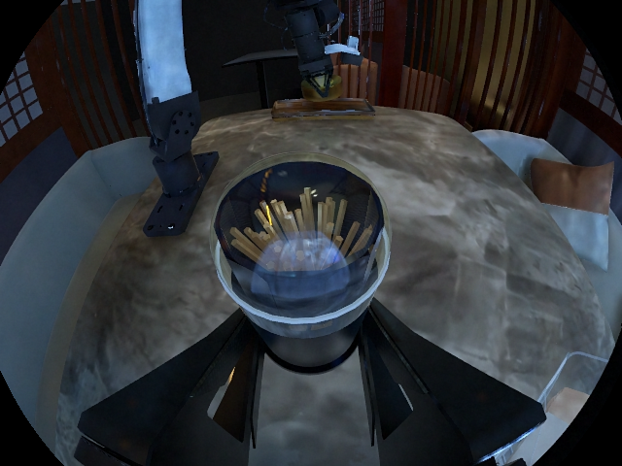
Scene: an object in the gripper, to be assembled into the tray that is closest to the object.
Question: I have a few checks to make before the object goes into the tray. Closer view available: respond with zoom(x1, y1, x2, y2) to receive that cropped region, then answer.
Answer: zoom(250, 0, 440, 190)
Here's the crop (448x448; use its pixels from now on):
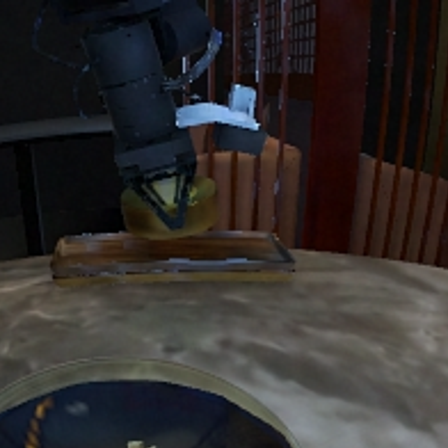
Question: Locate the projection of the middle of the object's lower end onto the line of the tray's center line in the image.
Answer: x=170, y=219
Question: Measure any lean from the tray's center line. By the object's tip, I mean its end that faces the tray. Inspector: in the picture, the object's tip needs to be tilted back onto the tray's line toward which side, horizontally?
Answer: Left
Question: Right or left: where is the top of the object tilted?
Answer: left
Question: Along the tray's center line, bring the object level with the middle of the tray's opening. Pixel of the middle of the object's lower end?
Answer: x=173, y=243
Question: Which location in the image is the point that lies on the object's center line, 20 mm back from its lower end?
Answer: x=170, y=202
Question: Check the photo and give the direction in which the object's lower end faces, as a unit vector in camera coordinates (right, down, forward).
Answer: [0.17, 0.50, 0.85]
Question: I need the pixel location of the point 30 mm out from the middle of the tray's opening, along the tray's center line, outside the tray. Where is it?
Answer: x=170, y=218
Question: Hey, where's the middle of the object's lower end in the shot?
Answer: x=172, y=218
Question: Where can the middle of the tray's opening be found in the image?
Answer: x=171, y=244
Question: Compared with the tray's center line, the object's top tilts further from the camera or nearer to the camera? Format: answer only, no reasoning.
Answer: Nearer
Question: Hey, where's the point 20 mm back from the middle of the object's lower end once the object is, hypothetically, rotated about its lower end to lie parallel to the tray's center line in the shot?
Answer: x=172, y=200
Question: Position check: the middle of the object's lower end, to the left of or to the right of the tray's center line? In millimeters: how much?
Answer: Can't tell exactly from this view: somewhere between 2.0 mm left and 9.0 mm right. I'd look again from closer, or from another side.
